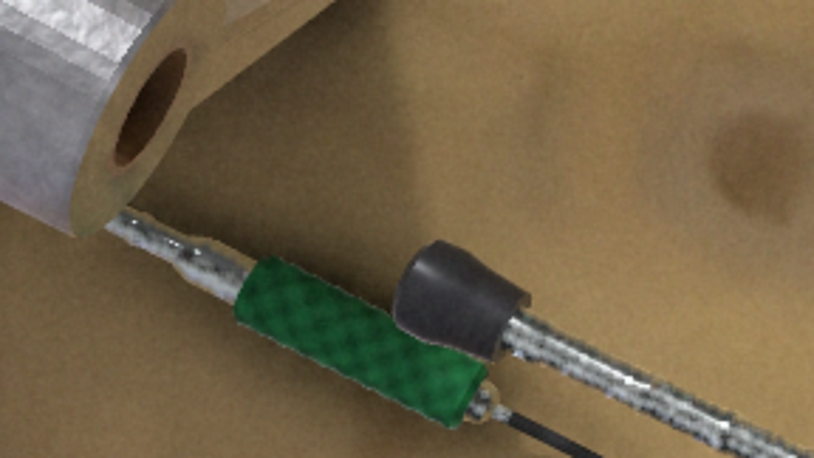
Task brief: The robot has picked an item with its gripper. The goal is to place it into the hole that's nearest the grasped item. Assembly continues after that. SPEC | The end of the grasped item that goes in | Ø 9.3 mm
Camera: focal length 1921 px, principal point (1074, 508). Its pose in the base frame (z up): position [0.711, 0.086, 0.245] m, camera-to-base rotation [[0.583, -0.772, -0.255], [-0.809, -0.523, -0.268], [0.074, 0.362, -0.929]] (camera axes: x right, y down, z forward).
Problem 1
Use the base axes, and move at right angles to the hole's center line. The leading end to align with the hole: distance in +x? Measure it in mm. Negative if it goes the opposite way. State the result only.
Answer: +1.3
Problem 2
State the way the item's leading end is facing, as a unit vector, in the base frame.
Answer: [-0.17, 0.97, -0.17]
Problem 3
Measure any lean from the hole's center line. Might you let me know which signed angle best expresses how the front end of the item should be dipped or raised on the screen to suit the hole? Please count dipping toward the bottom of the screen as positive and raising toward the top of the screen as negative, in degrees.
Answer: -1.9°
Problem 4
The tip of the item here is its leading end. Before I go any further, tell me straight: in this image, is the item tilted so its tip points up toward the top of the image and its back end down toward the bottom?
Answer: No
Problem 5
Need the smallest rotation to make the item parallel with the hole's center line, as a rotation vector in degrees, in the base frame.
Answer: [10, 1, -5]
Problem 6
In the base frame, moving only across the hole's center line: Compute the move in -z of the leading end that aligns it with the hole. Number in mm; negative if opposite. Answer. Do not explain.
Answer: +4.8
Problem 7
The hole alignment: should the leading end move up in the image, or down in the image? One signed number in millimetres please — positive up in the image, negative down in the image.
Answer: +2.8
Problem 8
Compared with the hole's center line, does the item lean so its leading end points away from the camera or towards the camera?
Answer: away
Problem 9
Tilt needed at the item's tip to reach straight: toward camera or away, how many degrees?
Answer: Toward, 10.8°
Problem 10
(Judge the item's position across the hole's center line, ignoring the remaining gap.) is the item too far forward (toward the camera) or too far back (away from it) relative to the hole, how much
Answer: too far forward, 4.1 mm
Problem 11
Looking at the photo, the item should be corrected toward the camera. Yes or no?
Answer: No
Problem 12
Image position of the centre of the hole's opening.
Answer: (150, 107)
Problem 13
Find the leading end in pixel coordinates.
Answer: (413, 280)
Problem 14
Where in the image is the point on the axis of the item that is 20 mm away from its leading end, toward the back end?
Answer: (610, 375)
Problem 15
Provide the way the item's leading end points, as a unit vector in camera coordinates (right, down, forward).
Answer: [-0.90, -0.44, -0.06]
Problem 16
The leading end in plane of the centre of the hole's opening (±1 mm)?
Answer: no
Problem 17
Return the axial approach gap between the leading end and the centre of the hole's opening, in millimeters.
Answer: 27.3
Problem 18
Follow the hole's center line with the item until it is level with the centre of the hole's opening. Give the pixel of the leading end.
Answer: (125, 129)
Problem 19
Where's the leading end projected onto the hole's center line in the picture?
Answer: (431, 255)
